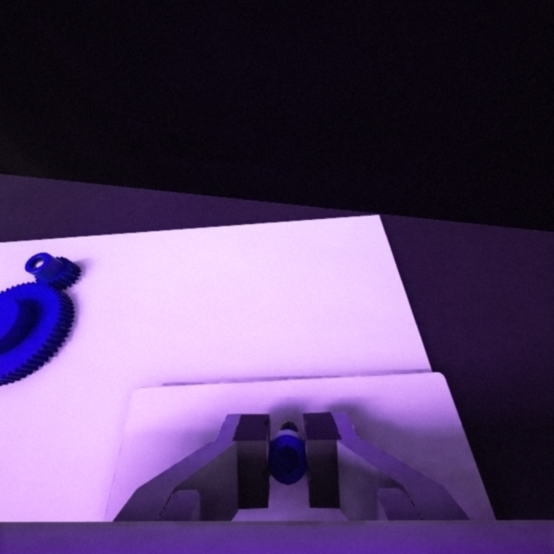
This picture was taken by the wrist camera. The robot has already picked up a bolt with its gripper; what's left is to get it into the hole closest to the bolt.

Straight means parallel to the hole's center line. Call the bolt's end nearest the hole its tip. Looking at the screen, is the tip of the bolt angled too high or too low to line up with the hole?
Too high
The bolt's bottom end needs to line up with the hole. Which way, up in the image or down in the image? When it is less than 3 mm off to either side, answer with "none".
none
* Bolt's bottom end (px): (288, 436)
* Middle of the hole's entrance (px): (288, 433)
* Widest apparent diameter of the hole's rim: 24 px
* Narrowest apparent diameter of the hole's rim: 20 px
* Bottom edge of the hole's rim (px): (288, 446)
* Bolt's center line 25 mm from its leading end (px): (287, 455)
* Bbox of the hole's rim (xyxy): [278, 421, 298, 445]
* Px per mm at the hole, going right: 2.3
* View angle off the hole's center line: 6 degrees
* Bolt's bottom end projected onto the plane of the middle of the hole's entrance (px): (289, 434)
